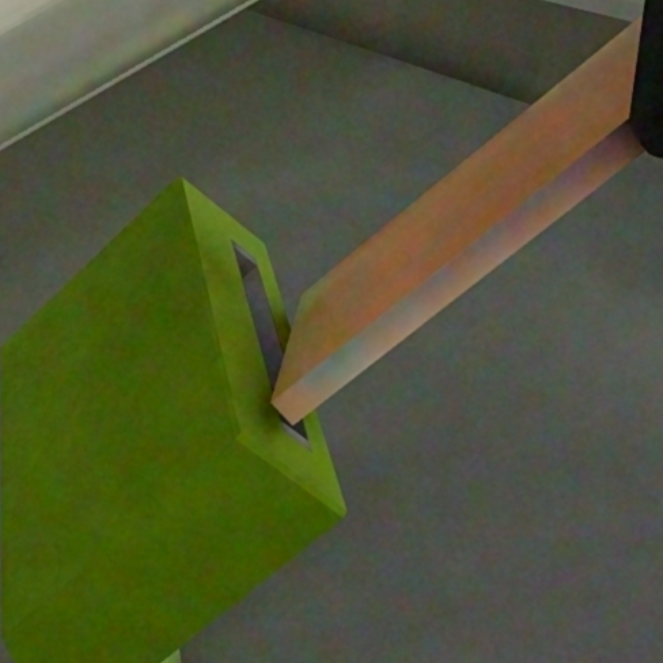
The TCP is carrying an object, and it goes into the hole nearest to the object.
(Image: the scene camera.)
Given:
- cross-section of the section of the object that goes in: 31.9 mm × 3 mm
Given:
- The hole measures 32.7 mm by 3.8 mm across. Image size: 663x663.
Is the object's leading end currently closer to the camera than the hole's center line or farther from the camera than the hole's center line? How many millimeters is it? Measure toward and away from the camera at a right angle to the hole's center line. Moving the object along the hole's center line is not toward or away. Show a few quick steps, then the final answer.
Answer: Leading end at (296, 355), hole at (267, 335)
Gap along the axis ≈ 2.1 mm
Pushed straight in, it lands at (281, 367)
Its miss has a component of 11.5 px closer to the camera
Scale that way ≈ 2.91 px/mm
Offset = 11.5 / 2.91 = 4.0 mm
So: 4.0 mm closer
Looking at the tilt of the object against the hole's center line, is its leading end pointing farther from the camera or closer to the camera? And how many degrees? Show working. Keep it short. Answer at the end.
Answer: Leading end at (296, 355)
30 mm back along its center line: (533, 164)
If it were straight, that would be at (526, 156)
The difference has a component of 0.2 px farther from the camera
At about 1.13 px/mm, that's 0.2 / 1.13 = 0.2 mm
Its tail end leans asin(0.2 / 30) = 0° that way
So: 0°
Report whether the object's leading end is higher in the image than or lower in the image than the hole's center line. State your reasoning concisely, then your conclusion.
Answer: Leading end at (296, 355), hole at (267, 335)
Gap along the axis ≈ 2.1 mm
Pushed straight in, it lands at (281, 367)
Its miss has a component of 32.8 px down in the image
Scale that way ≈ 9.7 px/mm
Offset = 32.8 / 9.7 = 3.4 mm
So: lower
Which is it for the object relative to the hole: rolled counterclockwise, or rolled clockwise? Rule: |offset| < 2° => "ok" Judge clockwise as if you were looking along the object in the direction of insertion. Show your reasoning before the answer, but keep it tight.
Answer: Across its leading end, its midline runs from (286, 344) to (305, 365)
Matched to the hole, that would run from (286, 346) to (305, 363)
So it's rolled about 21° clockwise
So: clockwise
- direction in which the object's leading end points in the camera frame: [-0.68, 0.62, 0.38]
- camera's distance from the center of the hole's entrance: 15.8 cm
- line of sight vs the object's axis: 73°
